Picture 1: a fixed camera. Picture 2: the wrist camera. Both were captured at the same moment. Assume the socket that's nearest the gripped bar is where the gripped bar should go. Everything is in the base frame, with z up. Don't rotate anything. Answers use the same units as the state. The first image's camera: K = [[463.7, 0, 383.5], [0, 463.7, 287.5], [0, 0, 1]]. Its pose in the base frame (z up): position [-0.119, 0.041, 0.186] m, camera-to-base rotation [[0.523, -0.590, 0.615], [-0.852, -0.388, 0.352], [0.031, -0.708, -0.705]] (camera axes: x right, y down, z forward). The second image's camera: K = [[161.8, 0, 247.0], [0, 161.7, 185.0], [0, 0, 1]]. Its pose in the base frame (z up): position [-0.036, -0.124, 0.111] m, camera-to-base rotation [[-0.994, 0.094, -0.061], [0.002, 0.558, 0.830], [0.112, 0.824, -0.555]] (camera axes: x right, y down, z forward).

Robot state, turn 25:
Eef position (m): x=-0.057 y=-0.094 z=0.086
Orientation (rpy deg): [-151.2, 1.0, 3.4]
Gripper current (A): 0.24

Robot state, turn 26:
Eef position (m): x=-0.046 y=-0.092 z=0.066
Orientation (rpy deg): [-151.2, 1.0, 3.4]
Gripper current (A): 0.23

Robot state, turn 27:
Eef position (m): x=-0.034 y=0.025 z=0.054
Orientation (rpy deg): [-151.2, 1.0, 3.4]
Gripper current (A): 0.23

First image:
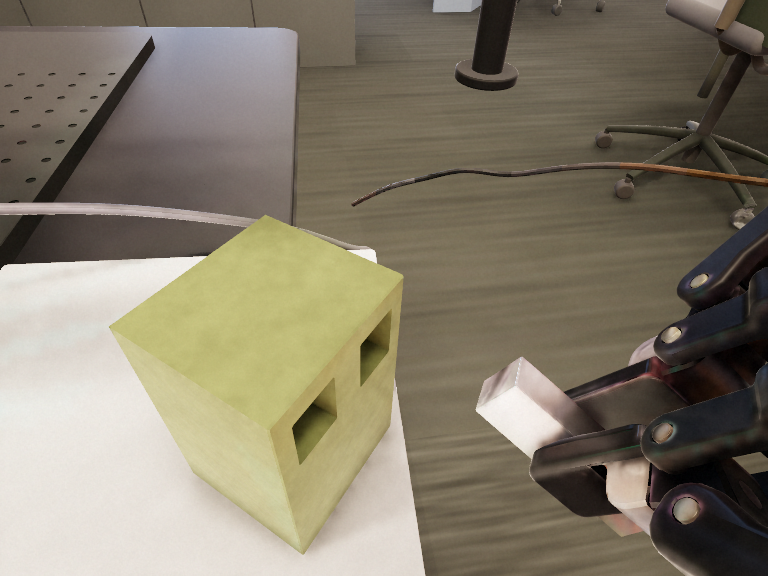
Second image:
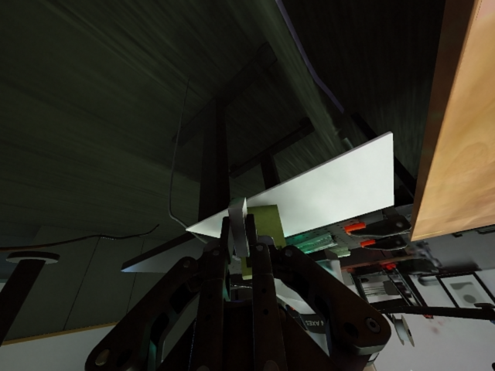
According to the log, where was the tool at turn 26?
x=-0.046 y=-0.092 z=0.066

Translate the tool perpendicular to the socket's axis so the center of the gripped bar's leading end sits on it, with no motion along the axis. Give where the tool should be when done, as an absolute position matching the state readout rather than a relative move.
x=-0.044 y=0.025 z=0.056

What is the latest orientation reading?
[-151.2, 1.0, 3.4]

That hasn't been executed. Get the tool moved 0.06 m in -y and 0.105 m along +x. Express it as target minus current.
x=0.105 y=-0.060 z=0.000
